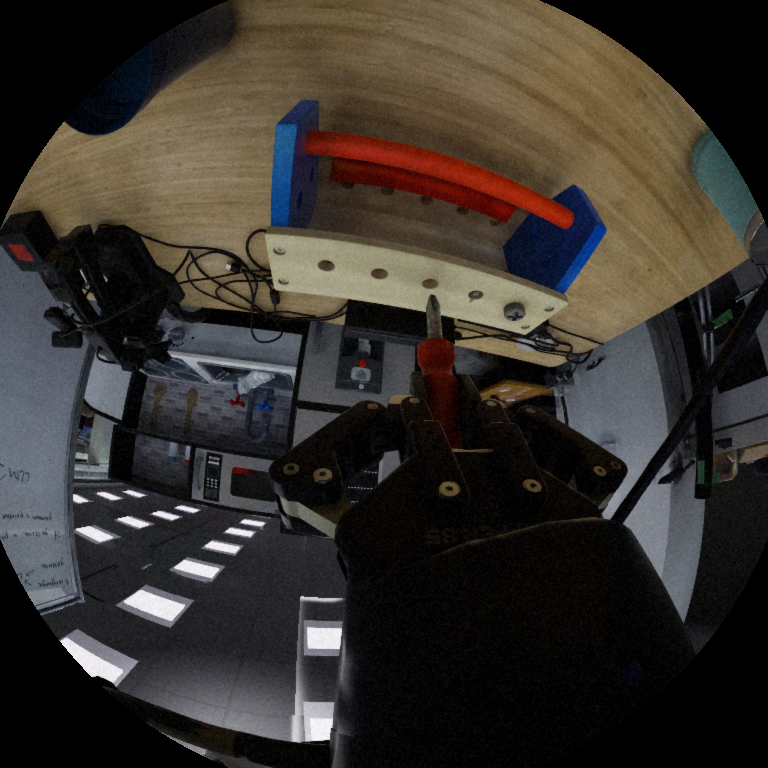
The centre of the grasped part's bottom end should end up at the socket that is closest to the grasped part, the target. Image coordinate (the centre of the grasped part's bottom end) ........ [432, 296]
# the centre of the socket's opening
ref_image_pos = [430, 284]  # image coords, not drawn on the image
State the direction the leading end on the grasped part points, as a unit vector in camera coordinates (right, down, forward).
[0.06, -0.86, 0.50]
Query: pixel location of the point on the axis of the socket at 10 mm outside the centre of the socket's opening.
[430, 294]
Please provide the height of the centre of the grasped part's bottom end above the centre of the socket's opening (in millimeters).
9.0 mm
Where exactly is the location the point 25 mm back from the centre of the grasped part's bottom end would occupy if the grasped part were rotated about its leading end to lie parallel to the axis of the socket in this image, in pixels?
[432, 323]
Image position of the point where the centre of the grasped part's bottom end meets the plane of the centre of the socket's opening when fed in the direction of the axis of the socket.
[431, 287]
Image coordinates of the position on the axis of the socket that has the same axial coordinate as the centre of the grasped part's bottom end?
[430, 293]
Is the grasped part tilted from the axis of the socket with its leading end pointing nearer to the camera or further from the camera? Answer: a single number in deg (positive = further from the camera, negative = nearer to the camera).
13
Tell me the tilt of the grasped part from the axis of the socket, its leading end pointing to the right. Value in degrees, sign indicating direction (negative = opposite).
-2
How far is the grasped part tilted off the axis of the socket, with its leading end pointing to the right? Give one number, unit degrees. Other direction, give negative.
-2
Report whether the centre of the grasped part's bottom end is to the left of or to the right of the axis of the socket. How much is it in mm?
right, 1.3 mm
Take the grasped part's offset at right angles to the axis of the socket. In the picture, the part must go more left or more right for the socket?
More left
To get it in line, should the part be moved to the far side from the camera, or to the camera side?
To the camera side, 3.7 mm.
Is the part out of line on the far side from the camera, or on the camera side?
On the far side from the camera, 3.7 mm.
